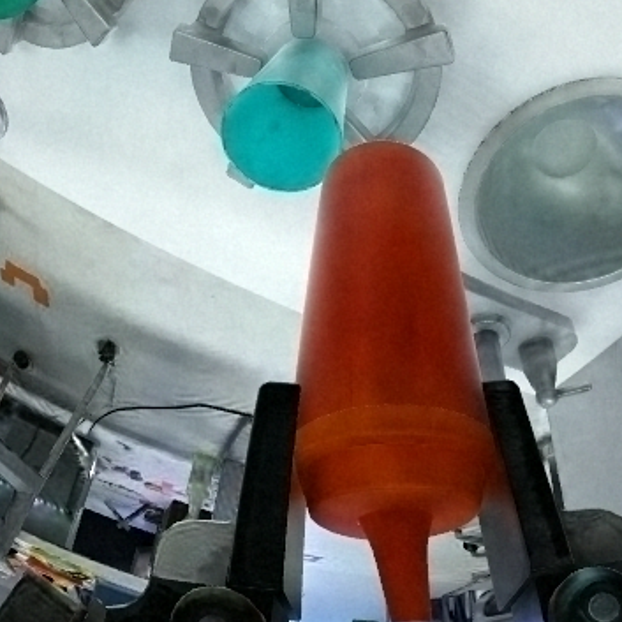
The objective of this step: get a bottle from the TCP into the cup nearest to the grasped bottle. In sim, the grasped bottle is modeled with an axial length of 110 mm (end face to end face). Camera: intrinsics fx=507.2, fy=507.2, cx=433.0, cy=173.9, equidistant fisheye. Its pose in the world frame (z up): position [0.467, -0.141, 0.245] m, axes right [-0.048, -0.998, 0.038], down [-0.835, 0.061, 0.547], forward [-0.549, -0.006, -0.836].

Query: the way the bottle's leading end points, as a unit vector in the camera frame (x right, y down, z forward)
[-0.06, -0.57, 0.82]
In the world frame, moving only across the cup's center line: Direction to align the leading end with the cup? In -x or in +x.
-x
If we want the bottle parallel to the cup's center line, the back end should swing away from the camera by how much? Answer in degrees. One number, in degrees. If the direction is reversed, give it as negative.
-1
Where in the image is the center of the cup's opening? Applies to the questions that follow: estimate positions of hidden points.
(279, 140)
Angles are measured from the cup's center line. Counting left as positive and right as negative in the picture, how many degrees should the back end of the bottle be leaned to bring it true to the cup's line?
2°
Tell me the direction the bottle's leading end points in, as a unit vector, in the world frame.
[0.03, 0.02, -1.00]
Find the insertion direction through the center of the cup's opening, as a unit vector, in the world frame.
[0.00, 0.00, -1.00]
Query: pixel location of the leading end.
(383, 190)
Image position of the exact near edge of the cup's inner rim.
(291, 86)
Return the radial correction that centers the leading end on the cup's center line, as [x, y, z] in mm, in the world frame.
[-6.2, 42.3, 0.0]
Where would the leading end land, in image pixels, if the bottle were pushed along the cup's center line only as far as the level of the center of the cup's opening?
(388, 117)
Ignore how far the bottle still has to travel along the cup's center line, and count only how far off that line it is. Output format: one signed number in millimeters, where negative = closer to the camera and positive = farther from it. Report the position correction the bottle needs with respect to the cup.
21.8
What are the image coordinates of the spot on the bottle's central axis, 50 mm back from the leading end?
(379, 331)
